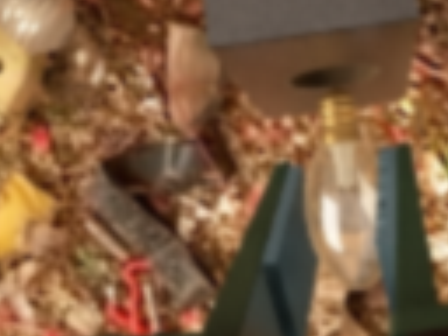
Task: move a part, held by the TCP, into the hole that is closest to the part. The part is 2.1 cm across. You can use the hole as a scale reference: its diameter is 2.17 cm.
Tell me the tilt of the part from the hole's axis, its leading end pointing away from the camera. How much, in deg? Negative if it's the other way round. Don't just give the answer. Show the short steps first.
If it were straight, the part would be seen about 78° from end-on
It's seen about 77° from end-on
Its back end leans 78 - 77 = 1° closer to the camera, so its leading end points farther from the camera
Final answer: 1
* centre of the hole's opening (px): [333, 77]
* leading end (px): [334, 89]
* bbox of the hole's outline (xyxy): [289, 65, 376, 88]
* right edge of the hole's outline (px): [376, 71]
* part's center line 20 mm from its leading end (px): [344, 172]
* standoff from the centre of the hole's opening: 4.8 mm
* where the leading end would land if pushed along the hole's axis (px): [331, 70]
